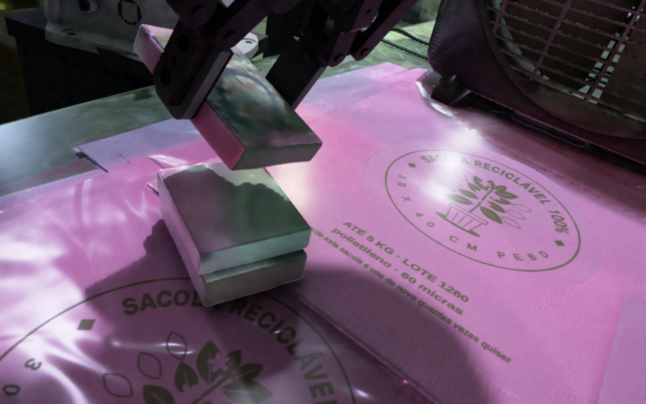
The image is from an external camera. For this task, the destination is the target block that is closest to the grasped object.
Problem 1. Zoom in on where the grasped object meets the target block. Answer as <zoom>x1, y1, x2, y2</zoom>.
<zoom>40, 0, 380, 340</zoom>
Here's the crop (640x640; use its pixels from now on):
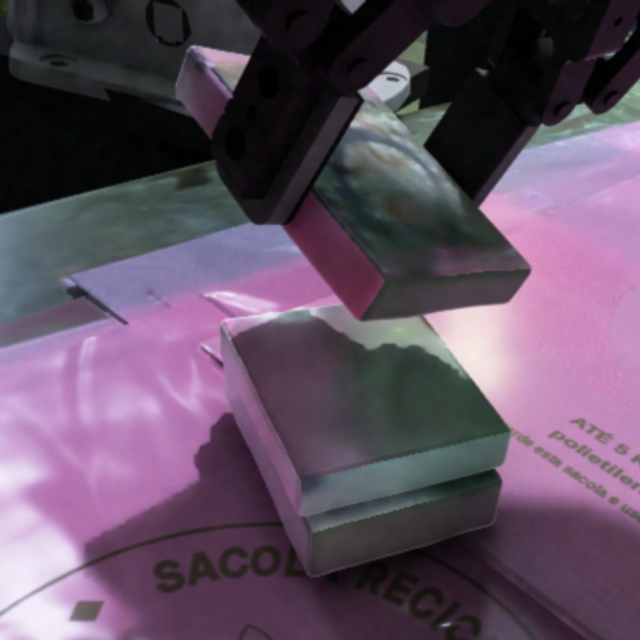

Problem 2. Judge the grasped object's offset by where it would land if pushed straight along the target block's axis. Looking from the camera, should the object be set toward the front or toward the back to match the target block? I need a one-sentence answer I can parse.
It should be set toward the front.

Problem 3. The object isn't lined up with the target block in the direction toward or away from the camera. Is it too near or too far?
Too far

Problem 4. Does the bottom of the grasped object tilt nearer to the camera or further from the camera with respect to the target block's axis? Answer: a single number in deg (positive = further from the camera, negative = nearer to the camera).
3

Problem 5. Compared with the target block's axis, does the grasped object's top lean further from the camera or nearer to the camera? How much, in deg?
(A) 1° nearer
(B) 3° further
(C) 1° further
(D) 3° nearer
D

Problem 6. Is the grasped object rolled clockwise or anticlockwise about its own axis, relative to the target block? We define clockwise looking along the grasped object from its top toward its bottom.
anticlockwise

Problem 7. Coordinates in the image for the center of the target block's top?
(362, 371)

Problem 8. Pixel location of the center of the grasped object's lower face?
(347, 204)

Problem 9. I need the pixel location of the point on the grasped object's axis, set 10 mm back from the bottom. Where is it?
(365, 173)

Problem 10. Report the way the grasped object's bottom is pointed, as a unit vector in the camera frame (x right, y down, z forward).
[-0.55, 0.67, 0.50]

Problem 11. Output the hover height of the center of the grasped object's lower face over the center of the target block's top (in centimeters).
4.69 cm

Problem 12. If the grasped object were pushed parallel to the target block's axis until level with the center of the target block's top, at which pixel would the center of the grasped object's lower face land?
(337, 354)

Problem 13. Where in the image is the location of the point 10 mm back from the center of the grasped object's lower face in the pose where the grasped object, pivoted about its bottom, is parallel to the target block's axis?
(350, 168)
